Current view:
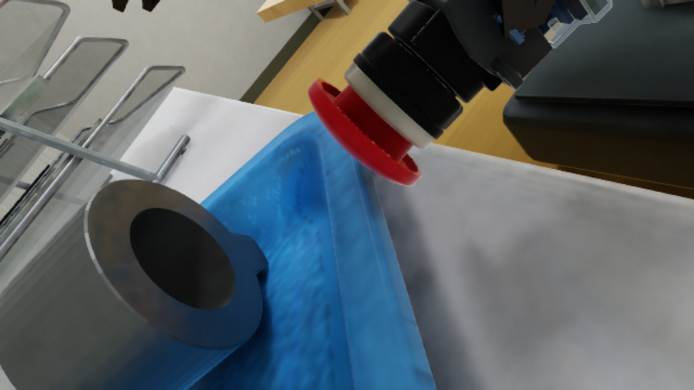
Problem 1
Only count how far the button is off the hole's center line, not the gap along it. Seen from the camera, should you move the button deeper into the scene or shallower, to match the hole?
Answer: Deeper
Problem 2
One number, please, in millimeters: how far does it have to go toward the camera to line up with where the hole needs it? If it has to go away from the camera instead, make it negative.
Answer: -12.1 mm
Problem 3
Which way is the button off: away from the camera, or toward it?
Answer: toward
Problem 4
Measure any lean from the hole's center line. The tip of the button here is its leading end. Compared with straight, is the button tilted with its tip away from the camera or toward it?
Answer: It's tilted with its tip away from the camera.
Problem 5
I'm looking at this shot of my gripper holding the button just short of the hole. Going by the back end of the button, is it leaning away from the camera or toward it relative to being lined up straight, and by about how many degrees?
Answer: Toward the camera, 2°
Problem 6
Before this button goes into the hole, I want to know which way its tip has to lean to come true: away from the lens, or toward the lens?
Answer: Toward the lens
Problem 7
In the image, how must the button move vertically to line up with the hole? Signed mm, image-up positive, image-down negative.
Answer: +9.0 mm
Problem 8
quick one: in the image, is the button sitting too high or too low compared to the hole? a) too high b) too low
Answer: b
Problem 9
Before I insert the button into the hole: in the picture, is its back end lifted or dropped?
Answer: Lifted
